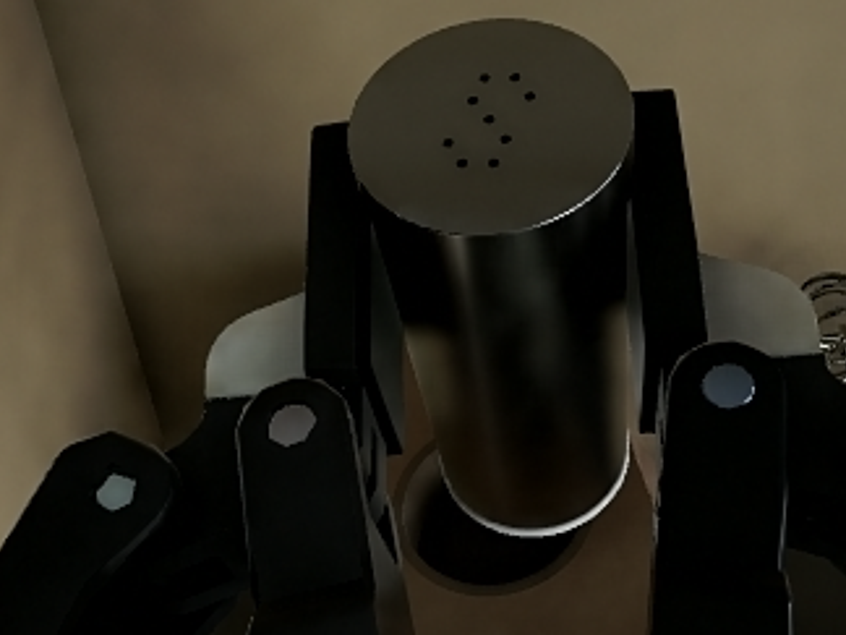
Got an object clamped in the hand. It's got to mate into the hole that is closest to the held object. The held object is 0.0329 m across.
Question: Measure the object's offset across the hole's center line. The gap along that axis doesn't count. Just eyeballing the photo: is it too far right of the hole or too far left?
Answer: It's too far right.

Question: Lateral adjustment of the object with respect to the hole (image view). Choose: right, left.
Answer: Left

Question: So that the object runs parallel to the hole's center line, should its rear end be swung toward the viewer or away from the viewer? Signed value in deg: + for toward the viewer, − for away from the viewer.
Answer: -5.9

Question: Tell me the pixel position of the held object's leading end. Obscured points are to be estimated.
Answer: (533,450)

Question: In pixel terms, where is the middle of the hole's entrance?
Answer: (492,503)

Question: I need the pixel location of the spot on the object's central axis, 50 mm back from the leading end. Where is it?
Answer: (509,282)

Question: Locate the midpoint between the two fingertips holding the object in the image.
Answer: (499,148)

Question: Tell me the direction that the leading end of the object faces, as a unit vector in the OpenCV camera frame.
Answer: [0.11, 0.46, 0.88]

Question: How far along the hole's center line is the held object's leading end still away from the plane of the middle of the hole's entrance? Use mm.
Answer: 16 mm

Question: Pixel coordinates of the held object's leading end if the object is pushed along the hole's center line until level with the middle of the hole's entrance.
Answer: (541,497)

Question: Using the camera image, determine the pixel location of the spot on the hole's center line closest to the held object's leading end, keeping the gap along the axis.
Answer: (481,456)
